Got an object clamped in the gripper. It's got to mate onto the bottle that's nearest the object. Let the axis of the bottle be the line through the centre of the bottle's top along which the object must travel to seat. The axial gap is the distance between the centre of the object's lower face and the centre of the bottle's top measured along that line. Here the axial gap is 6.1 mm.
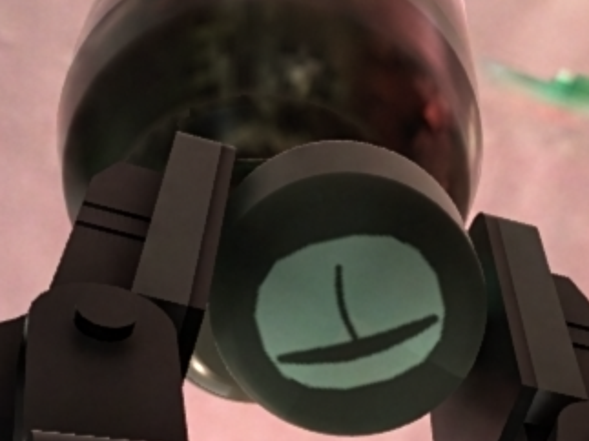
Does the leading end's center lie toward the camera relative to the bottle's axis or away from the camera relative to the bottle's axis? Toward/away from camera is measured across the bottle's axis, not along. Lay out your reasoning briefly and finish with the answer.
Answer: Leading end at [341, 263], bottle at [252, 336]
Gap along the axis ≈ 6.1 mm
Pushed straight on, it lands at [342, 236]
Its miss has a component of 107.4 px toward the camera
Scale that way ≈ 7.23 px/mm
Offset = 107.4 / 7.23 = 14.9 mm
Answer: toward
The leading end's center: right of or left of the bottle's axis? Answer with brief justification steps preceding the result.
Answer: Leading end at [341, 263], bottle at [252, 336]
Gap along the axis ≈ 6.1 mm
Pushed straight on, it lands at [342, 236]
Its miss has a component of 79.7 px right
Scale that way ≈ 8.52 px/mm
Offset = 79.7 / 8.52 = 9.4 mm
Answer: right
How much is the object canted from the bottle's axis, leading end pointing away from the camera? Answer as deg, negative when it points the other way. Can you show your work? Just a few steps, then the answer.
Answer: If it were straight, the object would be seen about 30° from end-on
It's seen about 20° from end-on
Its back end leans 30 - 20 = 10° toward the camera, so its leading end points away from the camera
Answer: 10
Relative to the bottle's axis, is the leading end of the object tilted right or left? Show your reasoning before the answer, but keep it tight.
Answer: Leading end at [341, 263]
10 mm back along its center line: [346, 295]
If it were straight, that would be at [339, 311]
The difference has a component of 5.1 px right
At about 9.52 px/mm, that's 5.1 / 9.52 = 0.5 mm
Its back end leans asin(0.5 / 10) = 3° that way, so its leading end points left
Answer: left
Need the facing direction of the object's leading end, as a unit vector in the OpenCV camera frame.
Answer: [-0.13, -0.31, 0.94]
